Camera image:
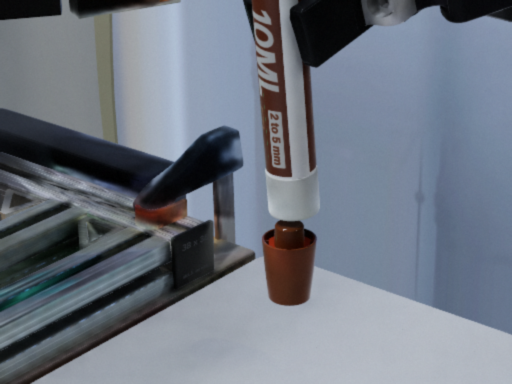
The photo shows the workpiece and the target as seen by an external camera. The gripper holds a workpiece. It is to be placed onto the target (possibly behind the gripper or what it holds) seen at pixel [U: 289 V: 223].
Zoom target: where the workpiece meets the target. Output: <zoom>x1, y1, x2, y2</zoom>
<zoom>240, 120, 380, 260</zoom>
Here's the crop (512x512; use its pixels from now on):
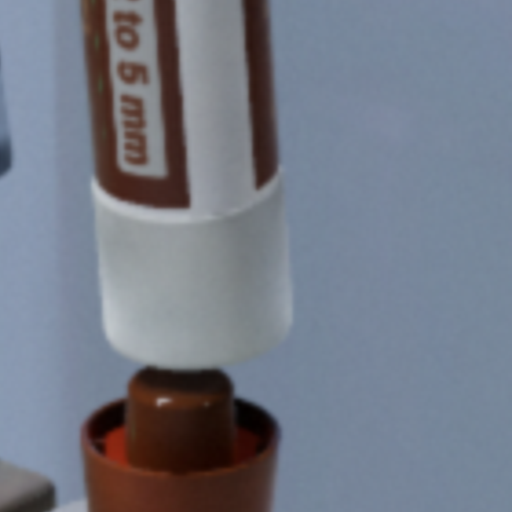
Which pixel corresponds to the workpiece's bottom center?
(199,326)
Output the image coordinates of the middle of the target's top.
(180,380)
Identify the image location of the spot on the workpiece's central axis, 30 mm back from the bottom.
(177,38)
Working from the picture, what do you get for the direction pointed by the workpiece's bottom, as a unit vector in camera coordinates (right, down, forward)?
[0.08, 0.88, 0.46]
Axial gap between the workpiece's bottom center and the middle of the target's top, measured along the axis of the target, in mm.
3.0 mm
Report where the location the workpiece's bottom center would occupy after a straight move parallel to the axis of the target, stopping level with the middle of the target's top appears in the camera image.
(199,354)
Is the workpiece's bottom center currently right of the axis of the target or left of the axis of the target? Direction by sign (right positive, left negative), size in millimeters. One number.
1.8
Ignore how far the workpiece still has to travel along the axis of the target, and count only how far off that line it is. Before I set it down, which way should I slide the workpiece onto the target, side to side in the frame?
Left
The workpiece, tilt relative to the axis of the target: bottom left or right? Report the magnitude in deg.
Right, 4°
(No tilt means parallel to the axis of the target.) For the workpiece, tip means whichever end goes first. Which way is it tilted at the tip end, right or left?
right
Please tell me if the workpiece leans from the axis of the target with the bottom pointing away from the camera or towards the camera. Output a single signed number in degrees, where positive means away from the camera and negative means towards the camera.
4
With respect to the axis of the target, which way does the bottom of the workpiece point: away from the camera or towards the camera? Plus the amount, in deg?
Away, 4°
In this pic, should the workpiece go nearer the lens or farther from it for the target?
Nearer
